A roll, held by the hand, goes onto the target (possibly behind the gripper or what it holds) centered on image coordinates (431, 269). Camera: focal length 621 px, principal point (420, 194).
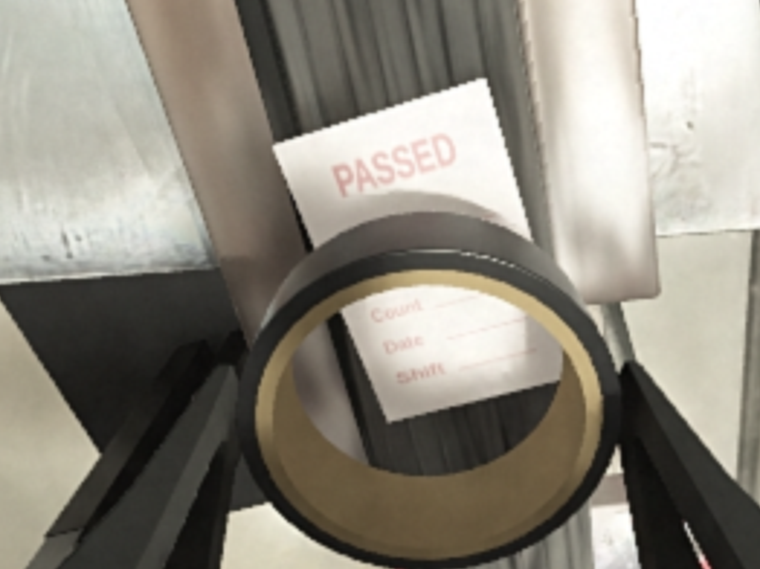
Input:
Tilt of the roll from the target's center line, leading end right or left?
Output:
left

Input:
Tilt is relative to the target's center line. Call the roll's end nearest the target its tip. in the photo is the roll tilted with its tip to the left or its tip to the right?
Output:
left

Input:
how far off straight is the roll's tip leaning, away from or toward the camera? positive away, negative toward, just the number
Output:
+2°

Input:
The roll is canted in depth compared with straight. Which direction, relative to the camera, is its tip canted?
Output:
Away from the camera

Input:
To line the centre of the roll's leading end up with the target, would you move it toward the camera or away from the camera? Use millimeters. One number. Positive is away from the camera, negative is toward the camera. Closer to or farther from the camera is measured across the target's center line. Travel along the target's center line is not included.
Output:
-17.7

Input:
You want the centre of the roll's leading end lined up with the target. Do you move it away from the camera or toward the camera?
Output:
toward

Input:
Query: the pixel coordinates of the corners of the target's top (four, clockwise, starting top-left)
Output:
(270, 145), (486, 77), (573, 379), (387, 424)

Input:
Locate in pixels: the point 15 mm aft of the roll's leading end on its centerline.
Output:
(428, 405)

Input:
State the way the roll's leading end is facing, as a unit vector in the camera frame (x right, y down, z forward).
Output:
[-0.01, -0.31, 0.95]

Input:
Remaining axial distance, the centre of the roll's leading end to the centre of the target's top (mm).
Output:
18.7 mm

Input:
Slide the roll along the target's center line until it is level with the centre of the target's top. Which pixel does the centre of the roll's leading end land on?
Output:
(429, 326)

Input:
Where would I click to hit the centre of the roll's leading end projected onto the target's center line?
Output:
(429, 305)

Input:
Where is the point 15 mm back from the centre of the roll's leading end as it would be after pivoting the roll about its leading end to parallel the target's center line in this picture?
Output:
(425, 407)
